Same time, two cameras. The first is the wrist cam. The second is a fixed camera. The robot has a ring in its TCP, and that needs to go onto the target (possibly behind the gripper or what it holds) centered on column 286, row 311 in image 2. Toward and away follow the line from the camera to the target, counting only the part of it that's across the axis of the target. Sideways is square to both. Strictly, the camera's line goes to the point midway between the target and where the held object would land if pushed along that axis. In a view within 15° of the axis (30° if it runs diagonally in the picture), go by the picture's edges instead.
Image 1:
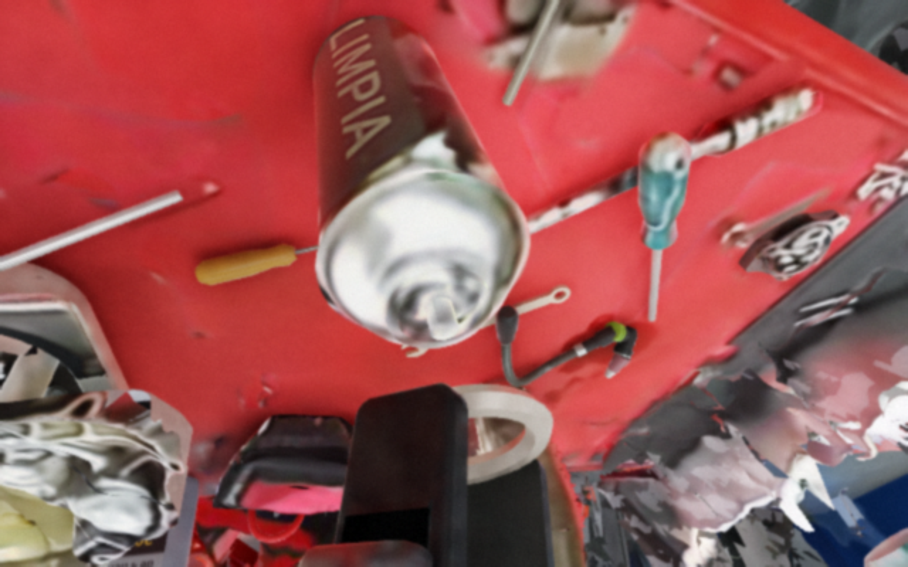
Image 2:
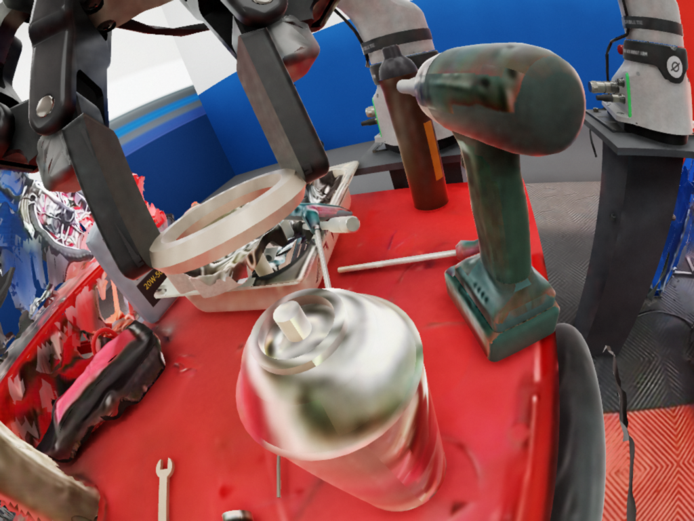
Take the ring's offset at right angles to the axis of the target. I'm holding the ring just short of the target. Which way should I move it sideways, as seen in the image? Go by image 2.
Right.
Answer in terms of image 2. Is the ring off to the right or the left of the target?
It's off to the left.
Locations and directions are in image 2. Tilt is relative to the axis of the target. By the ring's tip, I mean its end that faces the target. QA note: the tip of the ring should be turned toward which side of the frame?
Right
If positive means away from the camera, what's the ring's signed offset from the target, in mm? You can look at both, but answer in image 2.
+3 mm
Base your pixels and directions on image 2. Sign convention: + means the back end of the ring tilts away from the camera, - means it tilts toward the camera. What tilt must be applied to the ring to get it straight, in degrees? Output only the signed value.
-4
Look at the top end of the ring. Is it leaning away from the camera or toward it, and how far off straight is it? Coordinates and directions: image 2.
Away from the camera, 4 degrees
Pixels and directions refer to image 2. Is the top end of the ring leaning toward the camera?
No
